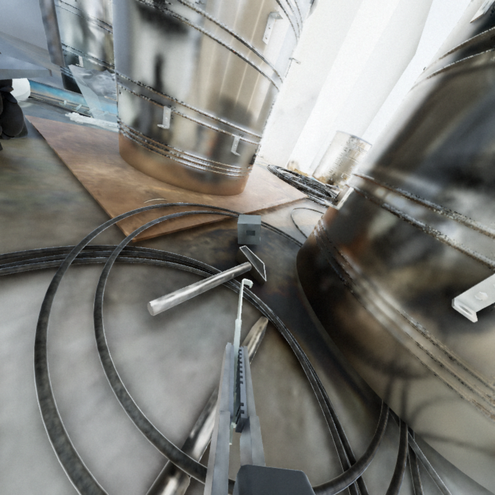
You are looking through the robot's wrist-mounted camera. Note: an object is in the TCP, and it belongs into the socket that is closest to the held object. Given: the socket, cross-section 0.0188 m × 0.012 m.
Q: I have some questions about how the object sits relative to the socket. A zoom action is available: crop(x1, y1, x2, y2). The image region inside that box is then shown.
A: crop(190, 200, 310, 320)
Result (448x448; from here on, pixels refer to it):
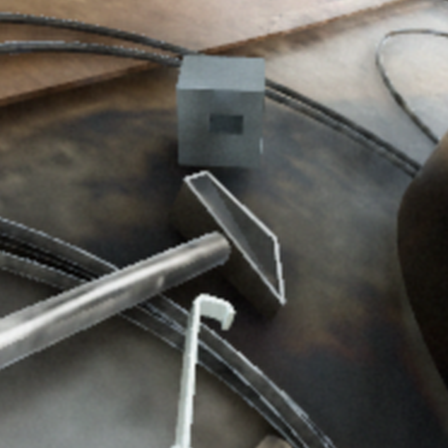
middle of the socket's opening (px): (225, 124)
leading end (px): (211, 305)
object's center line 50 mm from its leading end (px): (205, 418)
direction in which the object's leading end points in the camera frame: [0.03, -0.51, 0.86]
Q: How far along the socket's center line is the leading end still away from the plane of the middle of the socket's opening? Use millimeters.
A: Unclear at this size: roughly 122 to 158 mm. A closer look would settle it.
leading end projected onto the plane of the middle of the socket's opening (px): (226, 121)
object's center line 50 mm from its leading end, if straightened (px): (201, 426)
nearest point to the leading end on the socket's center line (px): (209, 308)
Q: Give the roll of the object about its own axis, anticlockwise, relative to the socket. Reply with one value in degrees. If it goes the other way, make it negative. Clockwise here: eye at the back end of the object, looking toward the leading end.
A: -18
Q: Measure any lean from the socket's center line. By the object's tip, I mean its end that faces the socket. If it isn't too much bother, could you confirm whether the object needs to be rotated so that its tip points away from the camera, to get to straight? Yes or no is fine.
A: No
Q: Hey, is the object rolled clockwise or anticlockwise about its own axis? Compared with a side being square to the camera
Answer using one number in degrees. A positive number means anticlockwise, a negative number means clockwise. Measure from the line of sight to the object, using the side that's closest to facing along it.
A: -16
